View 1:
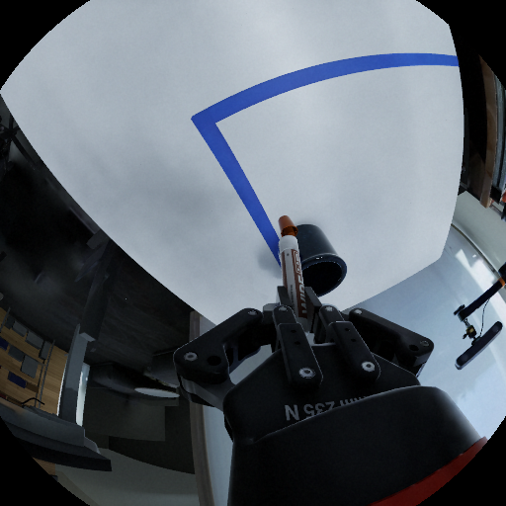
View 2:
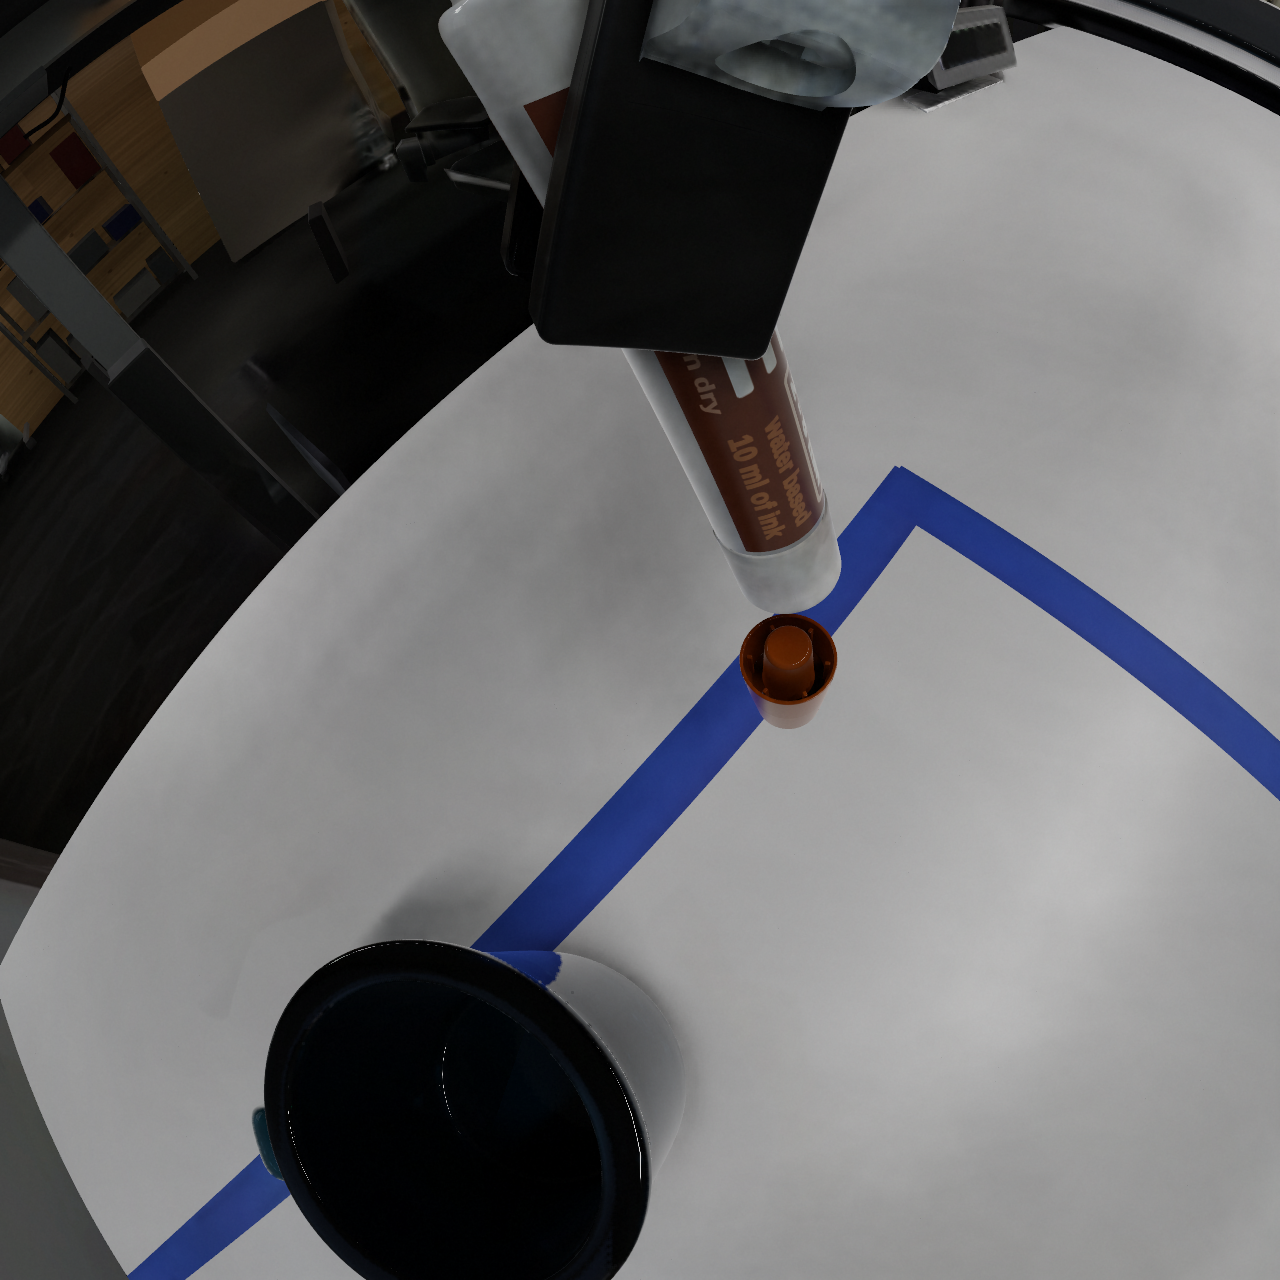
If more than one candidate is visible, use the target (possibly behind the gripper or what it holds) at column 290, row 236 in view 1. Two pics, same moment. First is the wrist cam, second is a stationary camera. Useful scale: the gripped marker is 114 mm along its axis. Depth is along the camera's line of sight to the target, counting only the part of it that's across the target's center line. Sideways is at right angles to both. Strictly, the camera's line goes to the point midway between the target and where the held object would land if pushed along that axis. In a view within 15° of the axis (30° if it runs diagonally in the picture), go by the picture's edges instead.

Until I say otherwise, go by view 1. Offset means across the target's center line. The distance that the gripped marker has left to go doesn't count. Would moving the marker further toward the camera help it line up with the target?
No

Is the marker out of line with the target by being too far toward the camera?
Yes

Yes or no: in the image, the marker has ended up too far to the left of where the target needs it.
Yes

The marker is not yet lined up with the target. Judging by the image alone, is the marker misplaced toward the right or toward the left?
Toward the left

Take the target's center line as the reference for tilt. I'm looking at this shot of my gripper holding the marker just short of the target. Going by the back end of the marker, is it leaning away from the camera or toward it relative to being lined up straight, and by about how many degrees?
Away from the camera, 4°

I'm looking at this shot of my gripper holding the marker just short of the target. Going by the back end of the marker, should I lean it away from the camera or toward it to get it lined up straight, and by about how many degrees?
Toward the camera, 4°

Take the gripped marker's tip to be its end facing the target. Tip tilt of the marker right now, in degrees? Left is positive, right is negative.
-11°

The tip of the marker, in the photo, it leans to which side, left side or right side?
right
